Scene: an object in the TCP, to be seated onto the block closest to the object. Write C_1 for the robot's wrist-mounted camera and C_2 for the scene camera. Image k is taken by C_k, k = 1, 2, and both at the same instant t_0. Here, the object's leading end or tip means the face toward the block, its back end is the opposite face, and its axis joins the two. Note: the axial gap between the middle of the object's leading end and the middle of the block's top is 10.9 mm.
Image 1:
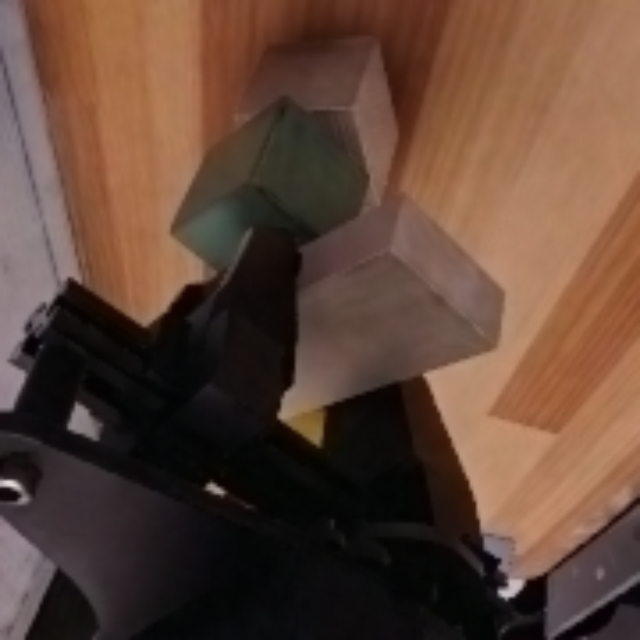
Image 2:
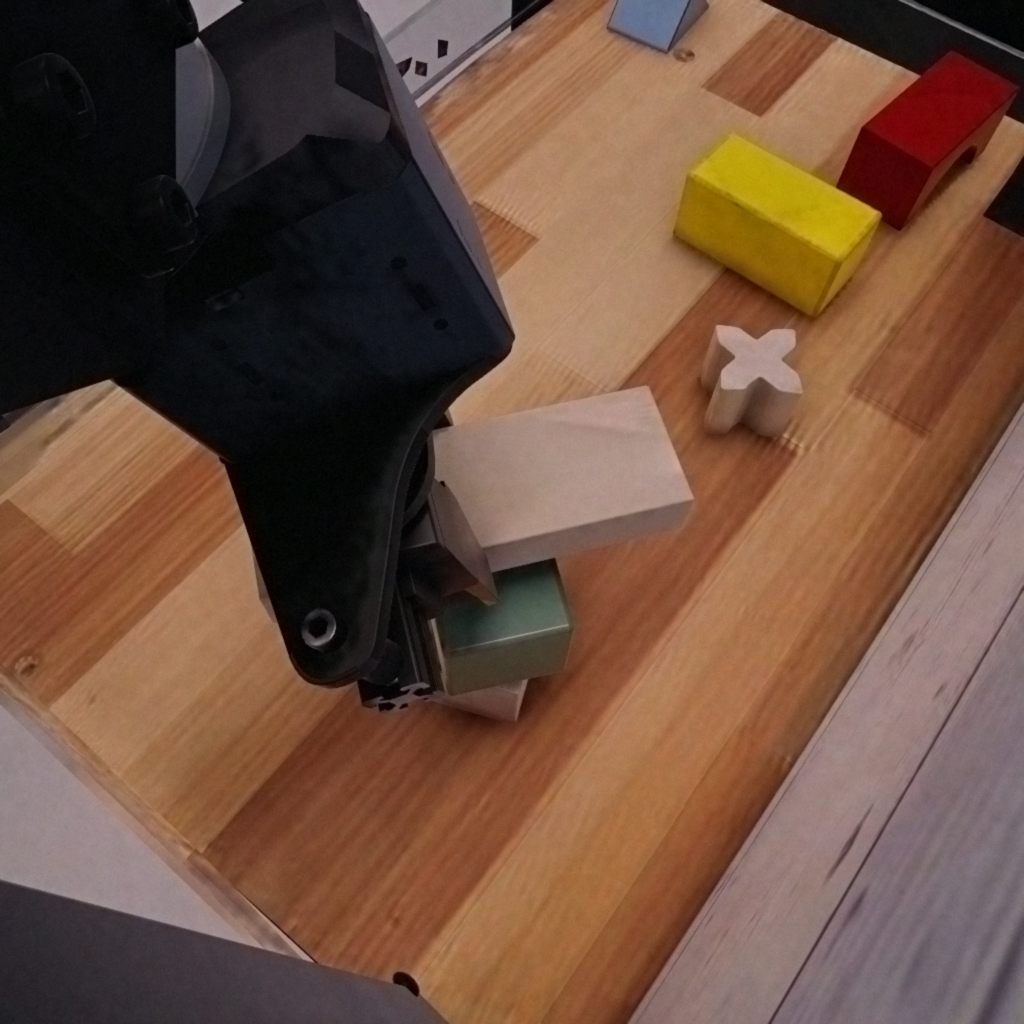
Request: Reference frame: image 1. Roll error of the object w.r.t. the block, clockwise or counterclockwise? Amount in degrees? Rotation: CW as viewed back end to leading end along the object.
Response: counterclockwise, 1°

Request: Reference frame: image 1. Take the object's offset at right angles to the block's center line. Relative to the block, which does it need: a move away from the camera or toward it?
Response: toward

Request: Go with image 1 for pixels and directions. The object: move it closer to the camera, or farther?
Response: Closer

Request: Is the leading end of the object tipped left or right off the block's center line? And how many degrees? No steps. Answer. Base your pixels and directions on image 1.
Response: right, 1°

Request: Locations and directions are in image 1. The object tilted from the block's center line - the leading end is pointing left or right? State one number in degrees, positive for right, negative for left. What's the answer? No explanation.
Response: +1

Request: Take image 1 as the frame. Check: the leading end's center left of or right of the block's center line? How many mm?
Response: right, 13 mm
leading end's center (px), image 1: [294, 317]
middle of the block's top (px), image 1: [255, 250]
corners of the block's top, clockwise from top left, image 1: [162, 234], [249, 179], [349, 267], [259, 308]
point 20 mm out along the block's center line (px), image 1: [227, 322]
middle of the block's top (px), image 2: [495, 584]
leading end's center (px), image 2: [467, 514]
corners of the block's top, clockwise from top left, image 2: [416, 540], [544, 514], [578, 629], [443, 660]
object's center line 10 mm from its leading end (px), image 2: [467, 493]
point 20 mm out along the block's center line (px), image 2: [496, 544]
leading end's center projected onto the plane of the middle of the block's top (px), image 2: [468, 537]
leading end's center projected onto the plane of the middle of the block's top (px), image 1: [306, 279]

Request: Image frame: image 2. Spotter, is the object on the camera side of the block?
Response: No

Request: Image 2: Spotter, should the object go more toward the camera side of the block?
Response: Yes
